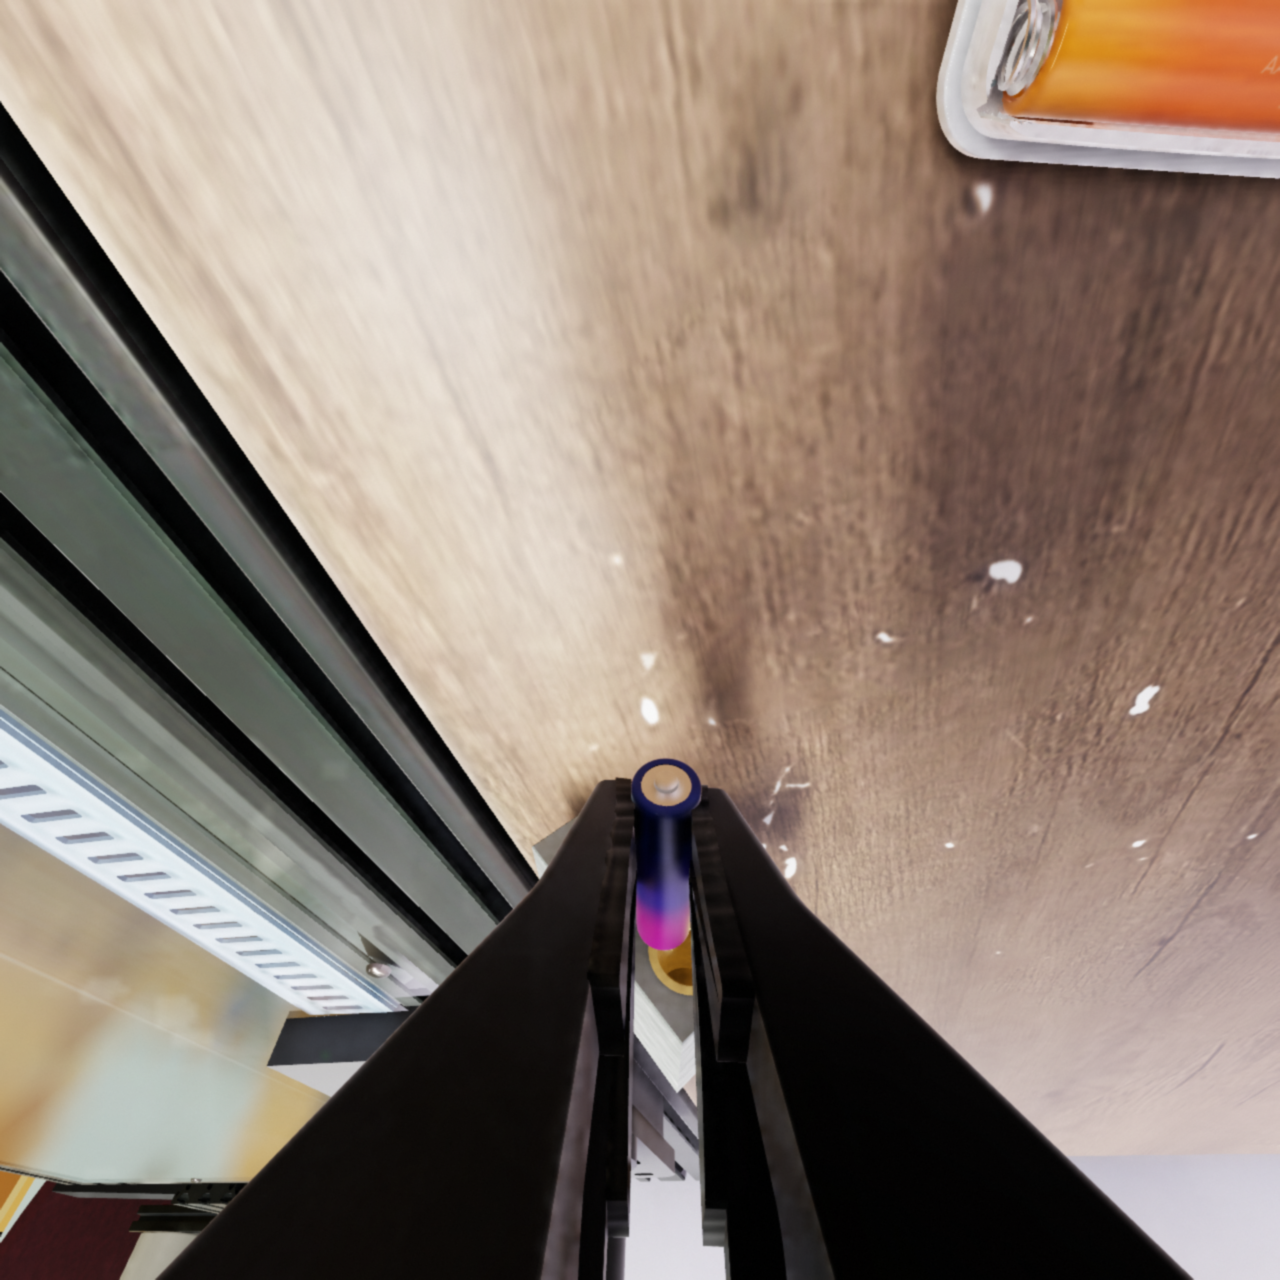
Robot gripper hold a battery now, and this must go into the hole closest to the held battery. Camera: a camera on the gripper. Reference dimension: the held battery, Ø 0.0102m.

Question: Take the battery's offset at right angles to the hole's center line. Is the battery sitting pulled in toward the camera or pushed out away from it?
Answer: Pulled in toward the camera, 1 mm.

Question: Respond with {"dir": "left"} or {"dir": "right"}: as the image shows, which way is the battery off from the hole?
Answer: {"dir": "left"}

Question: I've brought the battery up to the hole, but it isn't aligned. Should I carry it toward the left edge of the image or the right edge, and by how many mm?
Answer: The right edge, 6 mm

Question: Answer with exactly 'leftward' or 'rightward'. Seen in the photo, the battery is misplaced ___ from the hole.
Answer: leftward
